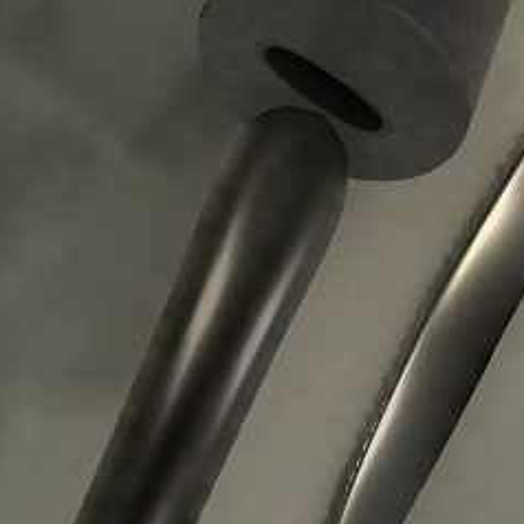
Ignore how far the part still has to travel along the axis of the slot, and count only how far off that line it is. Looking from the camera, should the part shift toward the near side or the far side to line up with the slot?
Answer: Near side
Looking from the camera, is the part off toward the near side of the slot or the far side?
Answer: Far side
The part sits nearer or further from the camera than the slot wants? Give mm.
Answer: Further, 3 mm.
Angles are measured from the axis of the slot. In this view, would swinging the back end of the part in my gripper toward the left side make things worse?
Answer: No
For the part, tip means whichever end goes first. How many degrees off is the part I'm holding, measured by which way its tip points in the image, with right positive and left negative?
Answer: -3.6°
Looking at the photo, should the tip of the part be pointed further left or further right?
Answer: It should be pointed further right.
